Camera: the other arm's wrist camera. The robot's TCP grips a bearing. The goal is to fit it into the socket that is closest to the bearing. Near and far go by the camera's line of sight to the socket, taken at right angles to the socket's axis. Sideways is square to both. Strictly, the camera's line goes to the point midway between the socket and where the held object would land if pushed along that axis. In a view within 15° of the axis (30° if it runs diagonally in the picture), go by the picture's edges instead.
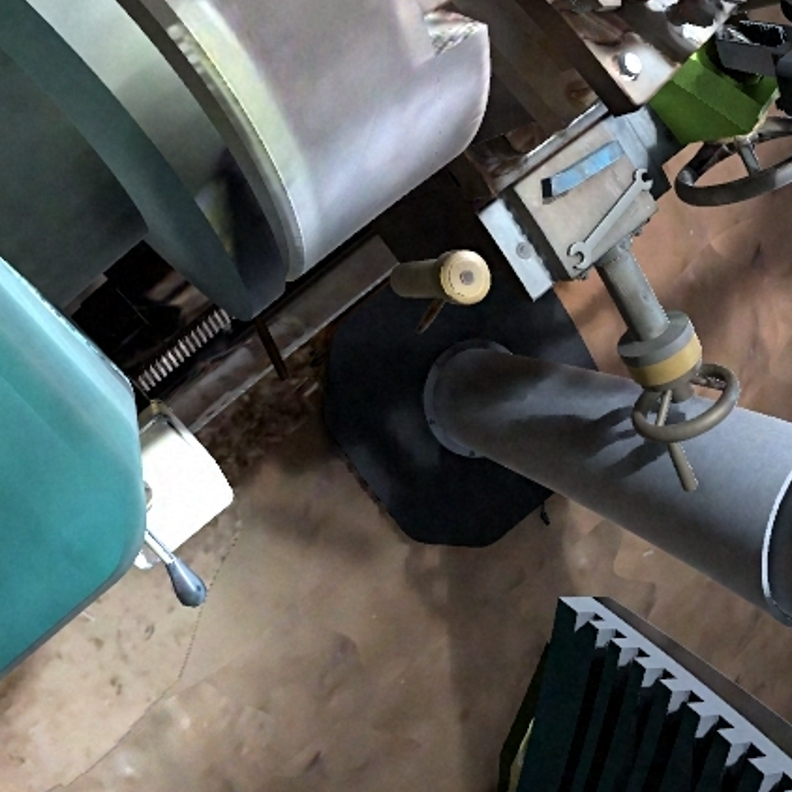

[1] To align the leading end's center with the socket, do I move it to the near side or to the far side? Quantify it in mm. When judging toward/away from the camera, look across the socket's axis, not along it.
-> Hard to tell from this view: somewhere between 4 mm to the far side and 18 mm to the far side. I'd look again from closer, or from another side.
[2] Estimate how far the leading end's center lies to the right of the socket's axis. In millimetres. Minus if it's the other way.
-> -1
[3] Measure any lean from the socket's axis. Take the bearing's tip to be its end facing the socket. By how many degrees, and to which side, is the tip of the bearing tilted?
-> 4° to the left
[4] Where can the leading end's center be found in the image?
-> x=731, y=62
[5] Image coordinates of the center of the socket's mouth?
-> x=734, y=58
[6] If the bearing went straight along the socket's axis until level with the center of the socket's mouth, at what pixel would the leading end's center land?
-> x=730, y=65
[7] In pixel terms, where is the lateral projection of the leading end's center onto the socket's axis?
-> x=735, y=56
